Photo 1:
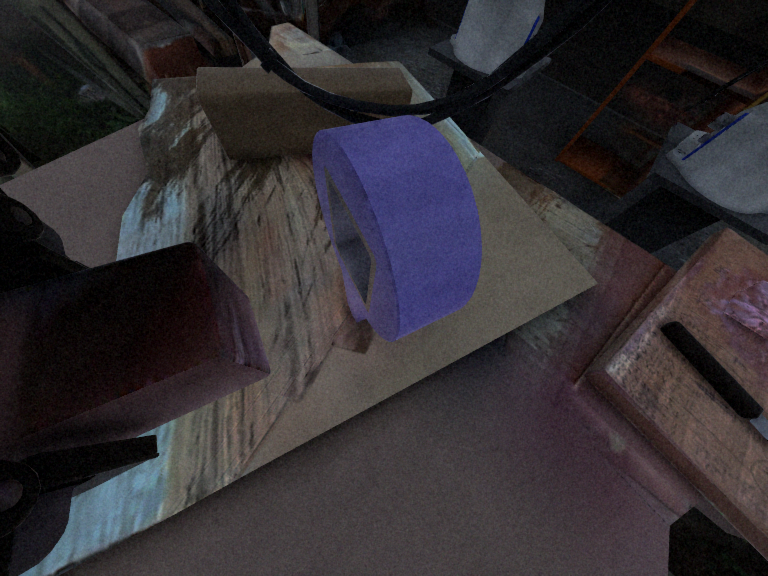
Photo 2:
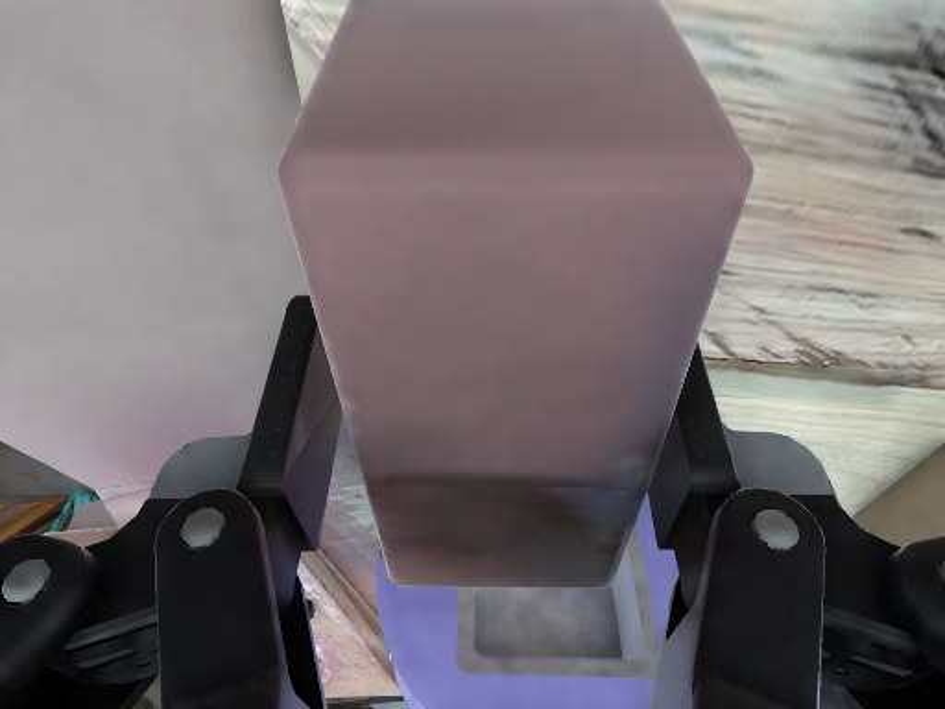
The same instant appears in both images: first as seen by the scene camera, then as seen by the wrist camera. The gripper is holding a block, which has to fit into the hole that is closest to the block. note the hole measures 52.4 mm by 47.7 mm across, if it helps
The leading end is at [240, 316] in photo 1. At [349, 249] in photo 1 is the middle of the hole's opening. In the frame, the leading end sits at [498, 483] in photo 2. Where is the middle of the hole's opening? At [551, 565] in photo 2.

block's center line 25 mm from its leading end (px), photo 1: [170, 342]
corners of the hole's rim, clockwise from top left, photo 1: [327, 177], [371, 258], [365, 305], [335, 244]
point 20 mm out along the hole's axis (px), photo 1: [312, 262]
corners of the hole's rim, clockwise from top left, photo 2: [473, 489], [617, 490], [646, 659], [471, 657]
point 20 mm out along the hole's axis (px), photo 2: [558, 534]
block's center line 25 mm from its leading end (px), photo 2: [501, 417]
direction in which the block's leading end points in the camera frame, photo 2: [0.01, 0.68, 0.73]
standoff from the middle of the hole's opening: 55.8 mm
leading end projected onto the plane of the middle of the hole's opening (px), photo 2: [493, 585]
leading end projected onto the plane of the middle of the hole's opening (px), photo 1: [363, 270]

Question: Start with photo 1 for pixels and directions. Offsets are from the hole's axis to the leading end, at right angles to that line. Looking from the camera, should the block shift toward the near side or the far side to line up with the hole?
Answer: Far side

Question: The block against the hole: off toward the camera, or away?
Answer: toward the camera

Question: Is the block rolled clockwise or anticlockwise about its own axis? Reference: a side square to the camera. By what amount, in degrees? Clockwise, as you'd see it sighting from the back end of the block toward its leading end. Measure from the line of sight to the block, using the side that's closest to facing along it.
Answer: 27 deg anticlockwise

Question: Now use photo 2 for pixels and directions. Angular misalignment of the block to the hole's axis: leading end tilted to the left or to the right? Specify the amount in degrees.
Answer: 0 deg

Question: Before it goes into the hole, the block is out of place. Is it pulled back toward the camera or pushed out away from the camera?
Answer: Pulled back

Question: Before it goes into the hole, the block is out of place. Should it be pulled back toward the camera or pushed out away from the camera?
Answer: Pushed out
